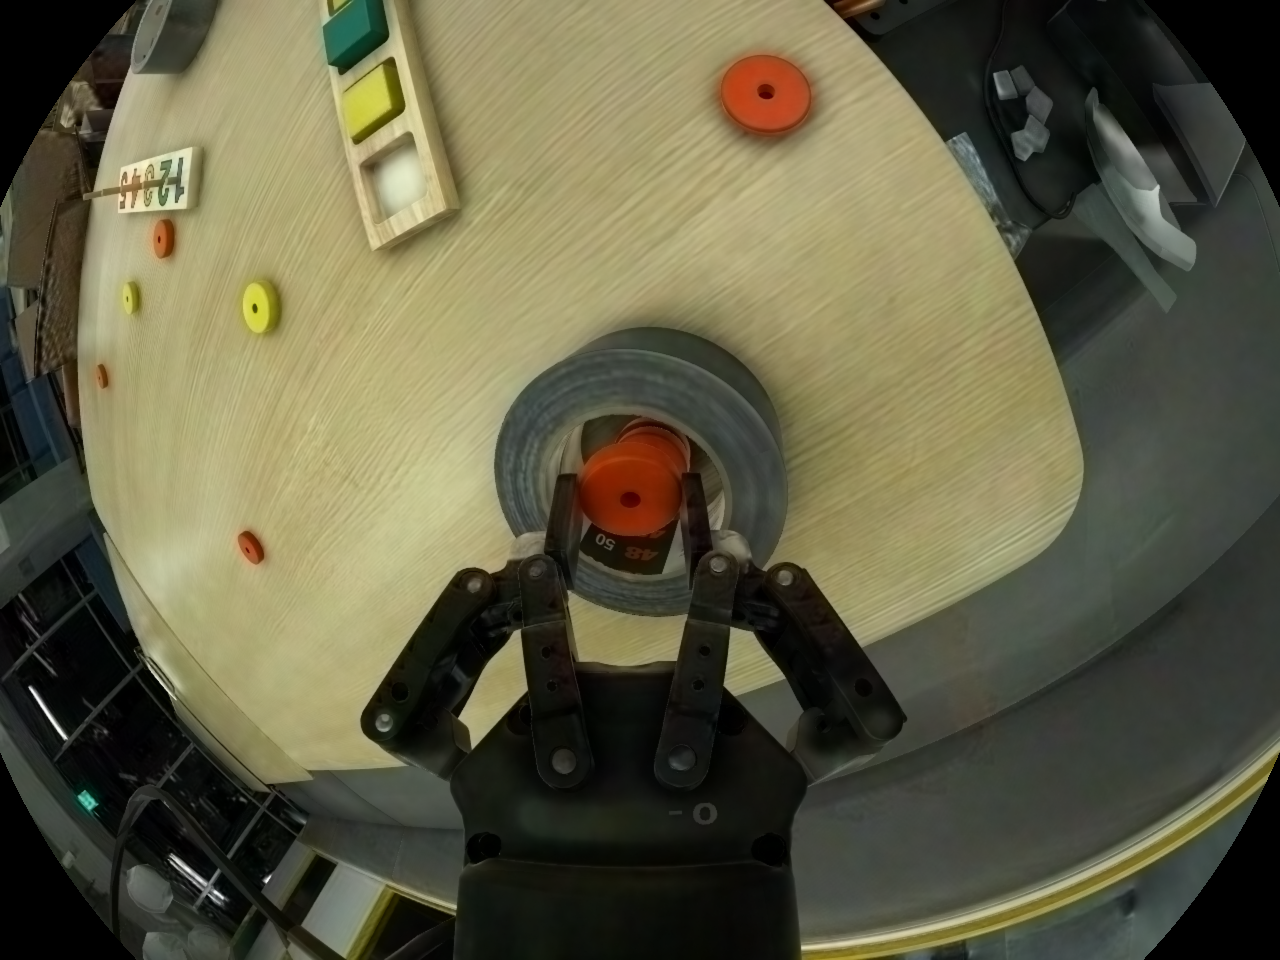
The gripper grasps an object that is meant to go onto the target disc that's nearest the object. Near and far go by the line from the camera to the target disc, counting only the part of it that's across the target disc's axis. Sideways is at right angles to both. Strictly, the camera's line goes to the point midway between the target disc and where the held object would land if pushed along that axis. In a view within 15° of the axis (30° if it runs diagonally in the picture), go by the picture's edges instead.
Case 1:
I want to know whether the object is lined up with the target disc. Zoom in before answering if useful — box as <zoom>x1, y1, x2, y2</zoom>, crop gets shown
<zoom>510, 290, 790, 570</zoom>
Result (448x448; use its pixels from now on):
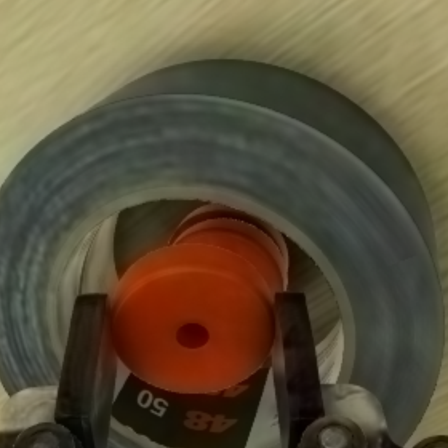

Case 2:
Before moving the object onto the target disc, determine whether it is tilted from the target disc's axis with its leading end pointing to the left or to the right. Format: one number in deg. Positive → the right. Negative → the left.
-16

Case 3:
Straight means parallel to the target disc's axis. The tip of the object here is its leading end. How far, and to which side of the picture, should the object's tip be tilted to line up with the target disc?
16° to the right

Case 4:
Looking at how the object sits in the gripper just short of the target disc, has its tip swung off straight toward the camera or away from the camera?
Its tip has swung 4° toward the camera.

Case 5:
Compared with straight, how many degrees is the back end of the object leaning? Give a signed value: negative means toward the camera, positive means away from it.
+4°

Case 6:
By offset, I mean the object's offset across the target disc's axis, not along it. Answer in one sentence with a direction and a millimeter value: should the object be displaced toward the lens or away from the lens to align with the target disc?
It should be displaced 14.1 mm away from the lens.

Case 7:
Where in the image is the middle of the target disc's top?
(219, 288)

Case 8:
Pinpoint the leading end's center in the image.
(192, 308)

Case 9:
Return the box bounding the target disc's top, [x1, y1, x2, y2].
[159, 230, 282, 342]

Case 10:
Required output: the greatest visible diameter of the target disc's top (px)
126 px

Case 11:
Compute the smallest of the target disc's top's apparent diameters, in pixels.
110 px

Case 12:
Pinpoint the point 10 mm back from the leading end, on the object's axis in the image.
(192, 335)

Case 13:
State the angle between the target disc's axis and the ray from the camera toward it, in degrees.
29°

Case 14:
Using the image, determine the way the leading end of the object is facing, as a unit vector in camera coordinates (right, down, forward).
[-0.01, -0.60, 0.80]

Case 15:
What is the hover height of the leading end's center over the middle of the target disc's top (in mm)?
40.1 mm

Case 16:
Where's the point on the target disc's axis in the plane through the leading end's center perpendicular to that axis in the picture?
(184, 360)

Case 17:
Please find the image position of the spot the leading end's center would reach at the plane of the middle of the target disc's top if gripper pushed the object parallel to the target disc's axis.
(227, 242)
